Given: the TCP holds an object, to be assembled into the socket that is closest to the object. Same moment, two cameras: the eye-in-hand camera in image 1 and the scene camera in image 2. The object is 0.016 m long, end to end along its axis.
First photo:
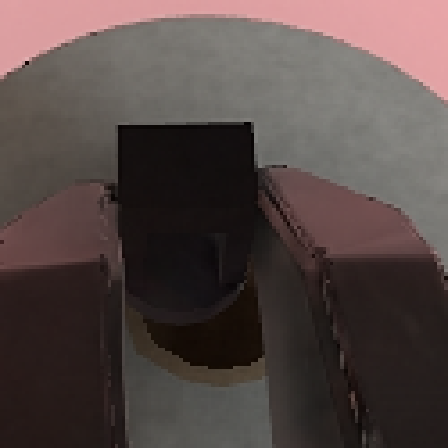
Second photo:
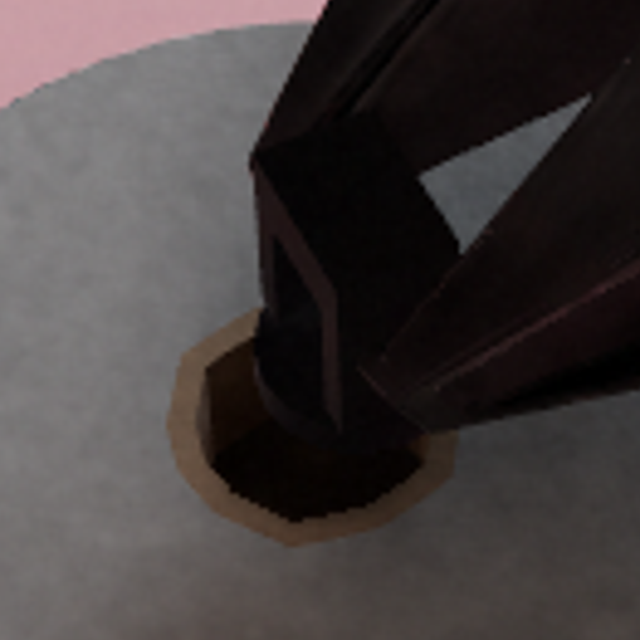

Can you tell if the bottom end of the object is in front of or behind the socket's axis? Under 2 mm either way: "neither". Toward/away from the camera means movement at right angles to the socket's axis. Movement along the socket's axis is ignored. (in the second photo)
In front
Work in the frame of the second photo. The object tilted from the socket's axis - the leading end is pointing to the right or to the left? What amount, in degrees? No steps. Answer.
0°
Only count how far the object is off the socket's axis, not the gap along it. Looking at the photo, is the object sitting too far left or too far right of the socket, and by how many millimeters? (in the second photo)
Too far right, 3 mm
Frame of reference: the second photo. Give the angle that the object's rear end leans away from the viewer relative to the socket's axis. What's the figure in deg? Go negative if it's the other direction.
-1
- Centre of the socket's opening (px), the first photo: (217, 296)
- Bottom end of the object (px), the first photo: (177, 263)
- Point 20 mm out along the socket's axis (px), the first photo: (237, 186)
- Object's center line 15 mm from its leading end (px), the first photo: (186, 171)
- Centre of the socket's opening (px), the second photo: (314, 415)
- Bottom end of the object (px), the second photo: (359, 371)
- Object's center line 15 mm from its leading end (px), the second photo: (355, 209)
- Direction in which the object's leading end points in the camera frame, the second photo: [-0.07, 0.62, 0.78]
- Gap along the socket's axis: 9 mm
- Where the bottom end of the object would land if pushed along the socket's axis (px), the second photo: (361, 460)
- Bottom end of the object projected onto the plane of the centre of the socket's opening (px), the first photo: (172, 307)
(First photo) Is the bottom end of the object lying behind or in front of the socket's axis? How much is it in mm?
In front, 2 mm
